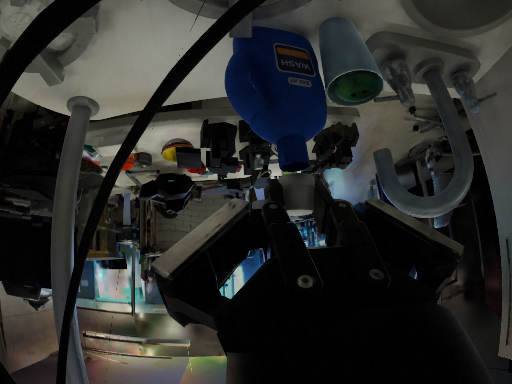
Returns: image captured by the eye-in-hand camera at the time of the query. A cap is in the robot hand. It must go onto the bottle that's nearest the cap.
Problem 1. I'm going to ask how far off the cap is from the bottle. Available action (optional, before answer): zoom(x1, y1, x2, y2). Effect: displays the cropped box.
zoom(250, 140, 350, 240)
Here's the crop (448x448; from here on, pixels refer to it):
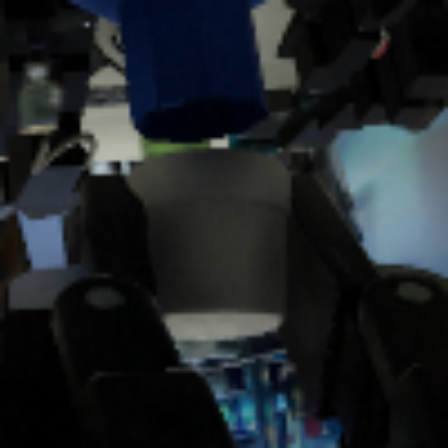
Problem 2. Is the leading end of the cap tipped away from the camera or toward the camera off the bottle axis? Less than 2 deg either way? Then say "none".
Away
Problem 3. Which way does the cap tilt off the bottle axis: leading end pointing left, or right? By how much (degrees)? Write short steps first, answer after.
Leading end at (206, 177)
20 mm back along its center line: (212, 306)
If it were straight, that would be at (222, 307)
The difference has a component of 10.5 px left
At about 6.8 px/mm, that's 10.5 / 6.8 = 1.5 mm
Its tail end leans asin(1.5 / 20) = 4° that way, so its leading end points right
Final answer: Right, 4 deg
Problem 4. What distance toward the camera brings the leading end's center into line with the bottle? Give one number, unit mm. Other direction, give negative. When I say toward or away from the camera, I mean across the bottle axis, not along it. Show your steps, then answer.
Leading end at (206, 177), bottle at (201, 120)
Gap along the axis ≈ 5.5 mm
Pushed straight on, it lands at (201, 143)
Its miss has a component of 22.3 px away from the camera
Scale that way ≈ 2.19 px/mm
Offset = 22.3 / 2.19 = 10.2 mm
Final answer: +10.2
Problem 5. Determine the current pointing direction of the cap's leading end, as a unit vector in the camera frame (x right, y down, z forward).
[0.00, -0.96, 0.30]
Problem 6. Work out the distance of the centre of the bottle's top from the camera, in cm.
16.1 cm
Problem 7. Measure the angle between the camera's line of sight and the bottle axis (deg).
70 deg
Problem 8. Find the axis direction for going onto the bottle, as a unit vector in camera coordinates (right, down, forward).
[-0.08, -0.96, 0.26]
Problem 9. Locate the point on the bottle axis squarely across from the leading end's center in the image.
(206, 157)
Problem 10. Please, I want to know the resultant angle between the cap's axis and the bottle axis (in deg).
5 deg
